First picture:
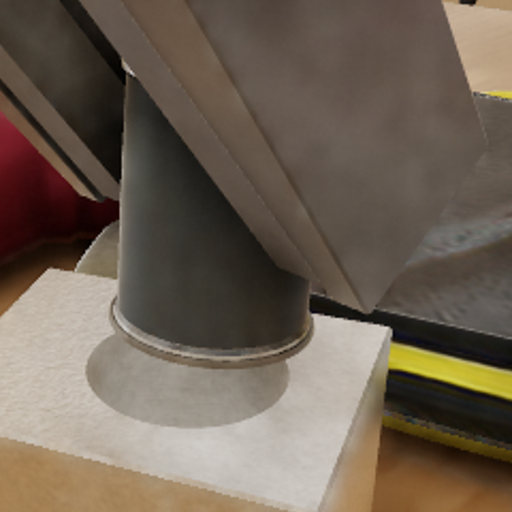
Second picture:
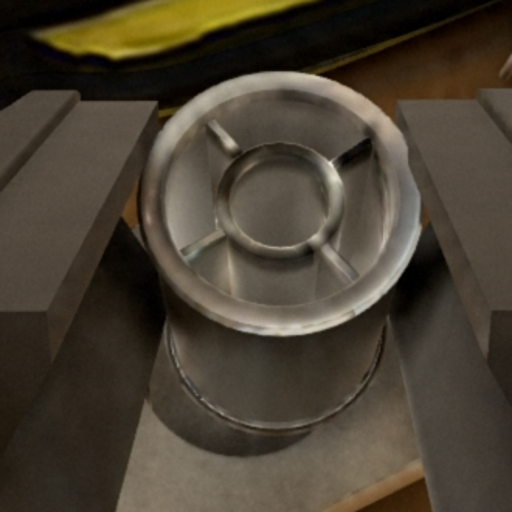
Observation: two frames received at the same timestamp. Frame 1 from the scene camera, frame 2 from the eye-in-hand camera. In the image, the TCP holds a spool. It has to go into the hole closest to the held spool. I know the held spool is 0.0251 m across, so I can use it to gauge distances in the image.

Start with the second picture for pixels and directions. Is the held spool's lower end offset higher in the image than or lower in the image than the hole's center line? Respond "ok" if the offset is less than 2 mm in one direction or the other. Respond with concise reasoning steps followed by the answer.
Lower end at [275, 328], hole at [242, 349]
Gap along the axis ≈ 9.2 mm
Pushed straight in, it lands at [274, 348]
Its miss has a component of 1.4 px up in the image
Scale that way ≈ 8.03 px/mm
Offset = 1.4 / 8.03 = 0.2 mm
=> ok
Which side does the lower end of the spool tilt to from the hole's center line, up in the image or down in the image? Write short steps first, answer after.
Lower end at [275, 328]
30 mm back along its center line: [279, 213]
If it were straight, that would be at [281, 238]
The difference has a component of 25.5 px up in the image
At about 10.93 px/mm, that's 25.5 / 10.93 = 2.3 mm
Its back end leans asin(2.3 / 30) = 4° that way, so its lower end points down in the image
=> down
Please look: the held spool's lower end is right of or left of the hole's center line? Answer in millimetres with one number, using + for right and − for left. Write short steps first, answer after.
Lower end at [275, 328], hole at [242, 349]
Gap along the axis ≈ 9.2 mm
Pushed straight in, it lands at [274, 348]
Its miss has a component of 32.1 px right
Scale that way ≈ 8.26 px/mm
Offset = 32.1 / 8.26 = 3.9 mm
=> 3.9
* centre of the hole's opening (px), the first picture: [185, 368]
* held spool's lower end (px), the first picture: [209, 319]
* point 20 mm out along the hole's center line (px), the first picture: [187, 231]
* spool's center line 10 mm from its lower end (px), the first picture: [215, 245]
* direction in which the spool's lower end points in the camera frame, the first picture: [0.02, 0.91, 0.42]
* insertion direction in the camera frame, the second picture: [-0.01, 0.18, 0.98]
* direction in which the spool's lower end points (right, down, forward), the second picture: [0.00, 0.26, 0.97]
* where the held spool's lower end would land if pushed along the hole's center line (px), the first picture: [208, 380]
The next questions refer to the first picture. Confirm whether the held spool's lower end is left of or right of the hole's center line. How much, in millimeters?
2.9 mm right
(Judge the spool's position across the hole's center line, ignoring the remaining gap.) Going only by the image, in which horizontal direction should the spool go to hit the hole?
Leftward
